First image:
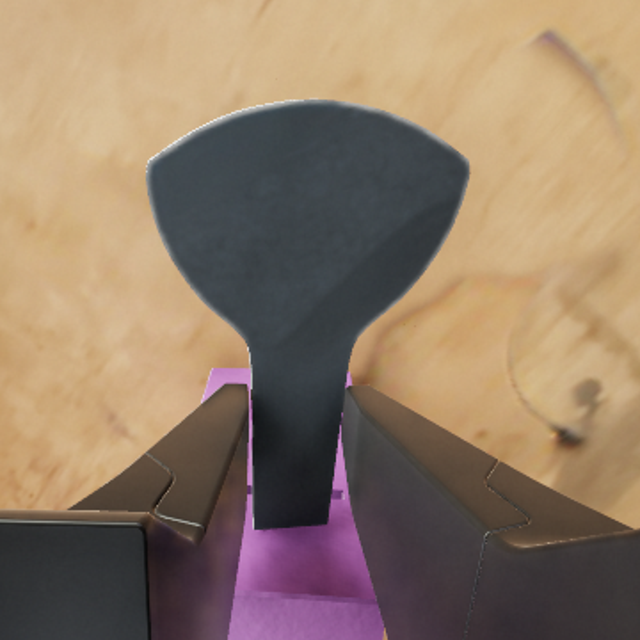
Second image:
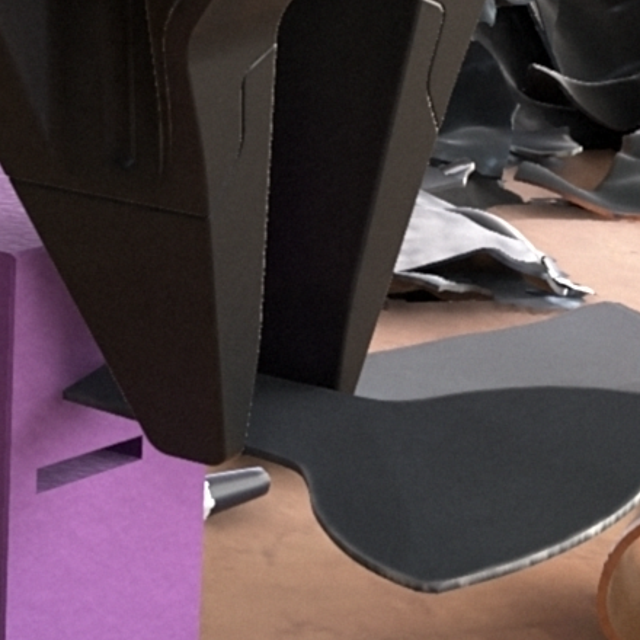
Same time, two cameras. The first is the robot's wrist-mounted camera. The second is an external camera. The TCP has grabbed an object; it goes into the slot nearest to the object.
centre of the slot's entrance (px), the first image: [291, 492]
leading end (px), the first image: [290, 525]
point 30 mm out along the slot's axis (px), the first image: [294, 354]
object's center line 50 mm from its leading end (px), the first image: [306, 259]
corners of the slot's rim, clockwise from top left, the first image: [241, 485], [343, 489], [343, 499], [240, 494]
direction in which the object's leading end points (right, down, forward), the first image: [-0.01, 0.93, 0.37]
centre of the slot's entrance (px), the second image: [90, 463]
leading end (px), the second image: [99, 371]
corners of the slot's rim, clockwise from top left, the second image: [36, 468], [143, 434], [142, 459], [36, 494]
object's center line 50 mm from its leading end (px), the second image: [446, 463]
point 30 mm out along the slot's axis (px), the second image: [296, 515]
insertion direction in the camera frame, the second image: [-0.83, -0.17, 0.53]
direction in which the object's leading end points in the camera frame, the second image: [-0.81, -0.19, 0.56]
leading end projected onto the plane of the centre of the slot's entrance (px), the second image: [94, 370]
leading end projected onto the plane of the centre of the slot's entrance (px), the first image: [290, 529]

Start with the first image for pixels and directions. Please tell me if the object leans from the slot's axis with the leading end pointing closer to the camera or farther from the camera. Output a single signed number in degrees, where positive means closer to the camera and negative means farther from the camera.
1

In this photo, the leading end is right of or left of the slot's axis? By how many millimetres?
0 mm

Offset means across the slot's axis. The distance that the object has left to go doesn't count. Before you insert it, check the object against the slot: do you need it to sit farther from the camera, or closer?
Farther

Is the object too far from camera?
No

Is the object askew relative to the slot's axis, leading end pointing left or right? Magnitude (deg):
left, 2 degrees

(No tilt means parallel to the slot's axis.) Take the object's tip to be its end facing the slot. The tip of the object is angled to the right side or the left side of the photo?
It is angled to the left side.

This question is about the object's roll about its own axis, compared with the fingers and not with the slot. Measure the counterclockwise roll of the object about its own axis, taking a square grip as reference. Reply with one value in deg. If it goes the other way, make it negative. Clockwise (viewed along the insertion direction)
8

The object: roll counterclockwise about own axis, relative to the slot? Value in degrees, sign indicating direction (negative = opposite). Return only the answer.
13

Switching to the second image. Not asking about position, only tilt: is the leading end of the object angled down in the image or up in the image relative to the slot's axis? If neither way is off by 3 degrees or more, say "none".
none

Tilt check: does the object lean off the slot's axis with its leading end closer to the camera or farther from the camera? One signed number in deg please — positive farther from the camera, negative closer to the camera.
2

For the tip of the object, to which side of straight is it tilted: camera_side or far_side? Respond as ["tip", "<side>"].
["tip", "far_side"]

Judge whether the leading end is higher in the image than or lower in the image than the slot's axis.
higher

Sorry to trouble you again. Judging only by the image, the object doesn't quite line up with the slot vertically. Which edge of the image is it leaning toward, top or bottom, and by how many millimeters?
Top, 11 mm
